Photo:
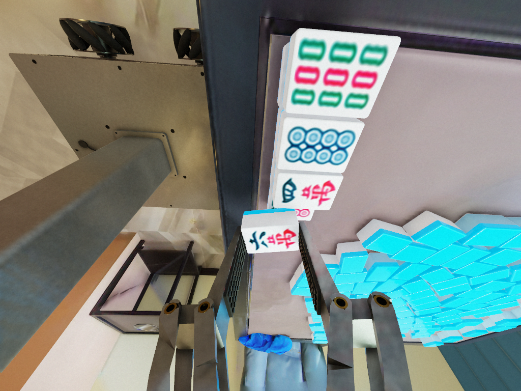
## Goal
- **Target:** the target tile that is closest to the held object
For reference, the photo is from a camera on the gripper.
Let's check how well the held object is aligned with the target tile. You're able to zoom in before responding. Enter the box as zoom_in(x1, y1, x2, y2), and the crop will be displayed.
zoom_in(200, 120, 380, 300)
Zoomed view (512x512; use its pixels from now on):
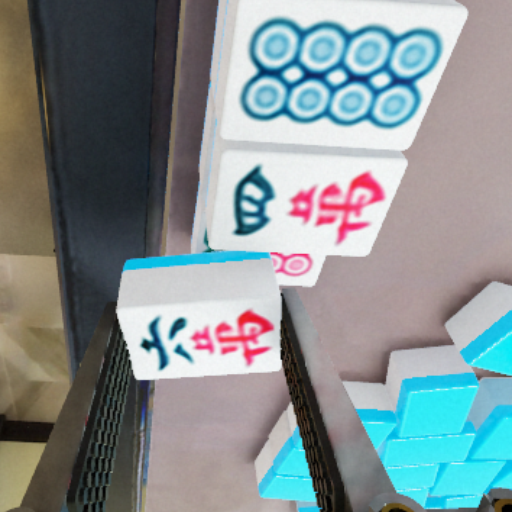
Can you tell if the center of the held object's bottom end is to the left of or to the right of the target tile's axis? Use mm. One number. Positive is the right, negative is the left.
-25
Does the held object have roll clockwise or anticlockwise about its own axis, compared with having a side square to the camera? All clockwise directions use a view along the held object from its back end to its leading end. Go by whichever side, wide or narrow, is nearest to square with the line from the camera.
anticlockwise
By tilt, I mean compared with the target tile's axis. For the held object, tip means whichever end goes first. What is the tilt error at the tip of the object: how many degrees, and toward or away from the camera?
4° away from the camera
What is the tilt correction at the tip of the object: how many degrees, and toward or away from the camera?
4° toward the camera
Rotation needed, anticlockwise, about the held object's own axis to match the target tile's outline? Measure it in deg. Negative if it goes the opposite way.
-12
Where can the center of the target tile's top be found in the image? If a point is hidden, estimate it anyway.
[262, 251]
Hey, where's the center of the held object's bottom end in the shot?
[200, 288]
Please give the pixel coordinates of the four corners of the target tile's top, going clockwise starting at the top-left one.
[201, 209], [342, 219], [315, 288], [190, 280]
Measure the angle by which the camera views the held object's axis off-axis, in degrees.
44
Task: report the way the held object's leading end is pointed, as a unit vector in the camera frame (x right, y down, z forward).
[0.02, -0.57, 0.82]
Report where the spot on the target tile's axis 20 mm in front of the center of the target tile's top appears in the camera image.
[270, 290]
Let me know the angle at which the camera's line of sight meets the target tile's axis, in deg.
44
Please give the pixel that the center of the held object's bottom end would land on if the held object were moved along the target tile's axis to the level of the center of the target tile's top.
[198, 260]
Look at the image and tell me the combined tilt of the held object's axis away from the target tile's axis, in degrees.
4
